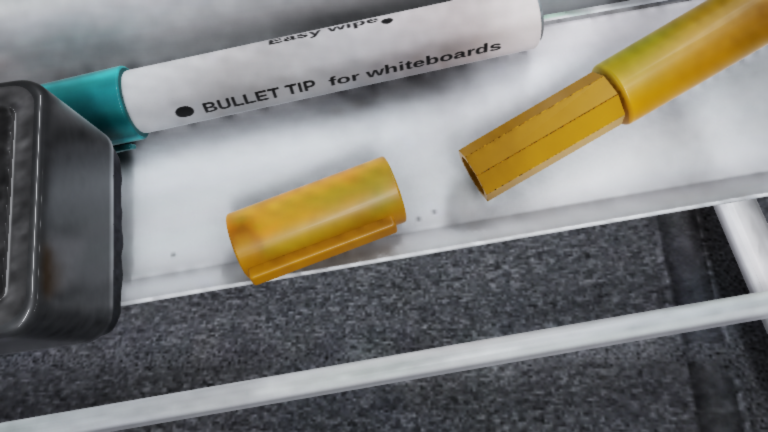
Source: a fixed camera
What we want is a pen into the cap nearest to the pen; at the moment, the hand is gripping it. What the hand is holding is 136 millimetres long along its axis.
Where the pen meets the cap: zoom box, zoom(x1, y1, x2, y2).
zoom(340, 50, 660, 370)
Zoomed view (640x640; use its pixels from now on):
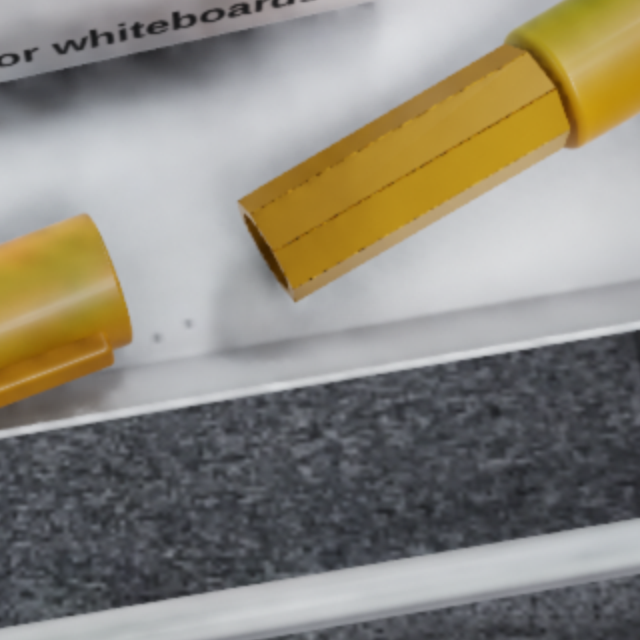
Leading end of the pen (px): (266, 251)
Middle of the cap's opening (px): (109, 277)
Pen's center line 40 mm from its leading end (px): (568, 76)
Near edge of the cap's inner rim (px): (116, 274)
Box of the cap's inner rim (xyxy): [87, 218, 132, 337]
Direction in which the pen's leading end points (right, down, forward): [-0.86, 0.50, 0.06]
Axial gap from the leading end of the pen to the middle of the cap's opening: 18 mm
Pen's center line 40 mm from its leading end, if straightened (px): (575, 141)
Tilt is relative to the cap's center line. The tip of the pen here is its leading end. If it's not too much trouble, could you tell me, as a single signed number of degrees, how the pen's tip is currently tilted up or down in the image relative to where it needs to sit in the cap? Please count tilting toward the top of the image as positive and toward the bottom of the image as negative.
-11°
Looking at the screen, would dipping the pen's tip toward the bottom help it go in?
No
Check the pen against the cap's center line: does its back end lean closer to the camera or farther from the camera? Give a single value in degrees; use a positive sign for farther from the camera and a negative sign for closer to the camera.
-8
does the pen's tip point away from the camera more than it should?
yes
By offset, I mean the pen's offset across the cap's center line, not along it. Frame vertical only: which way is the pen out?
Toward the bottom
